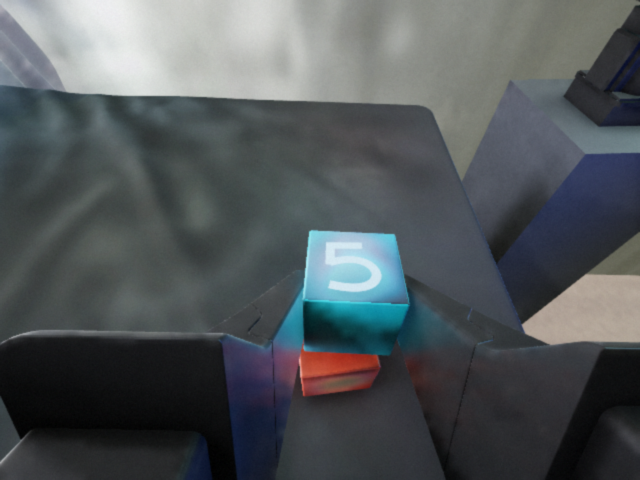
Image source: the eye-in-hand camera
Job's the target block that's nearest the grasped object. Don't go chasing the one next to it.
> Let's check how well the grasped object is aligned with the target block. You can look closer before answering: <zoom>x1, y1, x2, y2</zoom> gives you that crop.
<zoom>260, 240, 430, 410</zoom>
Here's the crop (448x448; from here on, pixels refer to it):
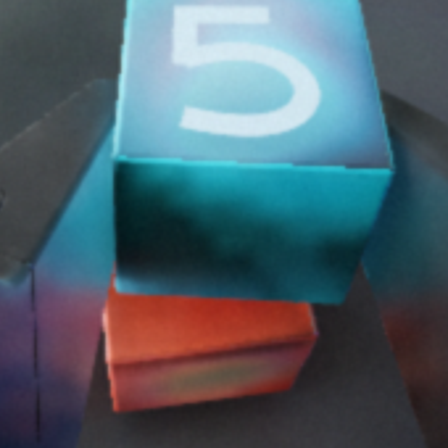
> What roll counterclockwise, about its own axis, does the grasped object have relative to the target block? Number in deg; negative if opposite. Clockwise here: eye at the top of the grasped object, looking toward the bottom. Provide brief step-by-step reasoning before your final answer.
Across its bottom, its midline runs from (122, 196) to (330, 206)
Matched to the target block, that would run from (123, 211) to (327, 192)
So it's rolled about 9° clockwise
Answer: -9
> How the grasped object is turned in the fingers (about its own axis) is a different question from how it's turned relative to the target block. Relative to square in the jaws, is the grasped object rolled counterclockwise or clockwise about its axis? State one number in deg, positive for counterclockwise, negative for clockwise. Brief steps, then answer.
Across its bottom, its midline runs from (122, 196) to (330, 206)
Square in the fingers, that would run from (122, 199) to (330, 204)
So it's rolled about 2° clockwise
Answer: -2
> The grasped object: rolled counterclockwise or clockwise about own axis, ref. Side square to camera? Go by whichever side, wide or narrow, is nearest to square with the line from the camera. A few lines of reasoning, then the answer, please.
Across its bottom, its midline runs from (122, 196) to (330, 206)
Square to the camera, that would run from (125, 183) to (331, 220)
So it's rolled about 9° counterclockwise
Answer: counterclockwise
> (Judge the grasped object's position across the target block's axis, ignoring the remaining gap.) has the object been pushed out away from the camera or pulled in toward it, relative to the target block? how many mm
pushed out away from the camera, 3.7 mm
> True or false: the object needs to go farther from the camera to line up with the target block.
False
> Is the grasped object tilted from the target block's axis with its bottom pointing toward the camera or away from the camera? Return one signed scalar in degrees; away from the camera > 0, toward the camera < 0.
-8
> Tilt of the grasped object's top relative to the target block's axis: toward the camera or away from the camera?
away
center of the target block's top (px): (198, 246)
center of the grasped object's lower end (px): (226, 201)
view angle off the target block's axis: 22°
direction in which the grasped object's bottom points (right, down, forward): [-0.03, 0.73, 0.68]
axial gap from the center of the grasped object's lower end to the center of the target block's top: 9.0 mm
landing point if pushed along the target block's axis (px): (222, 227)
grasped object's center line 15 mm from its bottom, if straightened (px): (235, 151)
